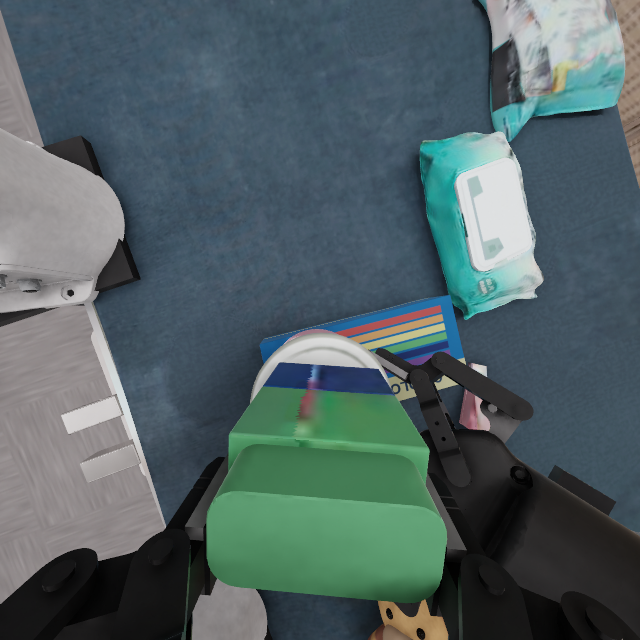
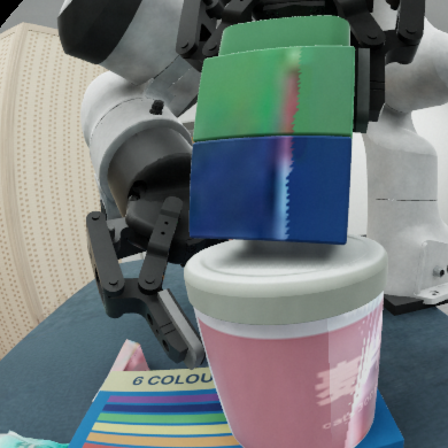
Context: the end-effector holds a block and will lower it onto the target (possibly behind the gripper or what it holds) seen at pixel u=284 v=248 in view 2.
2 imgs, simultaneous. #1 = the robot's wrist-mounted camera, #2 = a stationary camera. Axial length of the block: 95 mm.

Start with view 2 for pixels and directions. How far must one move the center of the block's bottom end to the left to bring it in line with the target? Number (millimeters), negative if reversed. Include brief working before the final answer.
Leading end at [280, 234], target at [284, 248]
Gap along the axis ≈ 6.8 mm
Pushed straight on, it lands at [281, 248]
Its miss has a component of 2.3 px to the left
Scale that way ≈ 2.14 px/mm
Offset = 2.3 / 2.14 = 1.1 mm
So: -1.1

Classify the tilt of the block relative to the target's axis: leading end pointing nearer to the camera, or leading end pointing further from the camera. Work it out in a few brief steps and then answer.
If it were straight, the block would be seen about 80° from end-on
It's seen about 85° from end-on
Its tail end leans 85 - 80 = 5° further from the camera, so its leading end points nearer to the camera
So: nearer

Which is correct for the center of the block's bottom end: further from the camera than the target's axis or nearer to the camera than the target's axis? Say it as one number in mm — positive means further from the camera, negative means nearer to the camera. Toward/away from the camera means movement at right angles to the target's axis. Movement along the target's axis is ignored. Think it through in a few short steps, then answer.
View 2: leading end at [280, 234], target at [284, 248]
View 1: leading end at [325, 412], target at [323, 407]
Let g be the gap along the axis, d the offset away from view 2's camera, and s the offset to the right in view 2
s ≈ -1.1 mm
In view 2 it looks 6.8 mm out along the axis: 0.97 g + 0.23 d = 6.8
In view 1 it looks 3.1 mm out along the axis: 0.35 g + 0.94 d + 0.03 s = 3.1
Solving: g = 6.8 mm, d = 0.8 mm
So: 0.8

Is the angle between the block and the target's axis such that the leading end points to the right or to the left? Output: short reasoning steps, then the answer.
Leading end at [280, 234]
50 mm back along its center line: [286, 128]
If it were straight, that would be at [274, 126]
The difference has a component of 11.4 px to the right
At about 2.21 px/mm, that's 11.4 / 2.21 = 5.2 mm
Its tail end leans asin(5.2 / 50) = 6° that way, so its leading end points to the left
So: left
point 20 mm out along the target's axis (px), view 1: [325, 420]
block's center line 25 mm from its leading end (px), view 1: [324, 436]
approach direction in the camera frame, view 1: [-0.05, -0.01, 1.00]
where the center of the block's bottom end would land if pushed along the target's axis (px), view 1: [324, 408]

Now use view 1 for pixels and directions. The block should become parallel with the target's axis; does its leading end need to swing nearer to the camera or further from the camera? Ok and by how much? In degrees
5° further

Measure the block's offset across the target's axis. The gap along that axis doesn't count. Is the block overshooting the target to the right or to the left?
right

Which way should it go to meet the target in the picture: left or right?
Left

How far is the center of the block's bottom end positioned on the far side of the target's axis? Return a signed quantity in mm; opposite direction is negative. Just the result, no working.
0.8
